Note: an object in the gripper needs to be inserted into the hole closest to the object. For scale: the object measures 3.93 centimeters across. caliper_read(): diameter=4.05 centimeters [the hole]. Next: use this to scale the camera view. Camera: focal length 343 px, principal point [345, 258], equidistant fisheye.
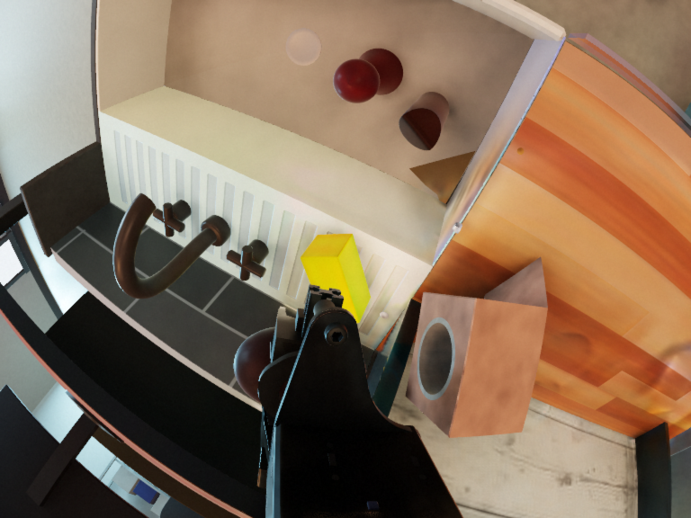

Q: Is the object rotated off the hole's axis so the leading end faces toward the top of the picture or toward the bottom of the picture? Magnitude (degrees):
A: 4° up
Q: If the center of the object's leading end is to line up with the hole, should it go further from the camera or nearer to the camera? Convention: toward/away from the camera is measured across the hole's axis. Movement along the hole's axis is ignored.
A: further
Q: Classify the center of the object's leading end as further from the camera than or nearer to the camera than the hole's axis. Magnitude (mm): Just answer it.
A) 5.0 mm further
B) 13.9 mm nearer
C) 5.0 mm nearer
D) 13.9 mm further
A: B
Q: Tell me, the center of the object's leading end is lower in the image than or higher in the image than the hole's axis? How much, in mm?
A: 9.1 mm lower
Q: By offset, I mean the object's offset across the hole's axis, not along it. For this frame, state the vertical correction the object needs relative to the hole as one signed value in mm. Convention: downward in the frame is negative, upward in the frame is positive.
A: +9.1 mm
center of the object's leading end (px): [365, 370]
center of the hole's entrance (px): [434, 358]
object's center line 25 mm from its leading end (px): [313, 369]
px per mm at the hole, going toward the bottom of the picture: 1.8
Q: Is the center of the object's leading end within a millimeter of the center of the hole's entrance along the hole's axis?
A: no
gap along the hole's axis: 42.6 mm
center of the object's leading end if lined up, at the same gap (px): [360, 352]
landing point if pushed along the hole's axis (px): [444, 376]
